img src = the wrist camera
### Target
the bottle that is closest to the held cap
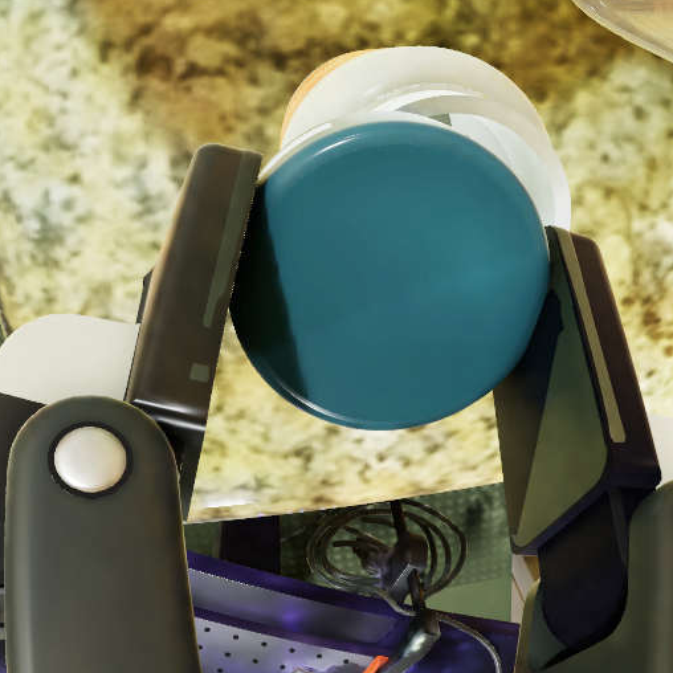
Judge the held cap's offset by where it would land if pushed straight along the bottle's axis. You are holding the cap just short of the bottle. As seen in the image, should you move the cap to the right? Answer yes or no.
Yes

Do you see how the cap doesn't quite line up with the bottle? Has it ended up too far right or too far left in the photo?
It's ended up too far left.

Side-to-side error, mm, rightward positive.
-11 mm

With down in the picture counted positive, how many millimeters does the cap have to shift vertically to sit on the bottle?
-3 mm

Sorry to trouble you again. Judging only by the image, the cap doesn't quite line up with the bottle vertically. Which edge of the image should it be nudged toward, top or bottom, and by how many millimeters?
Top, 3 mm
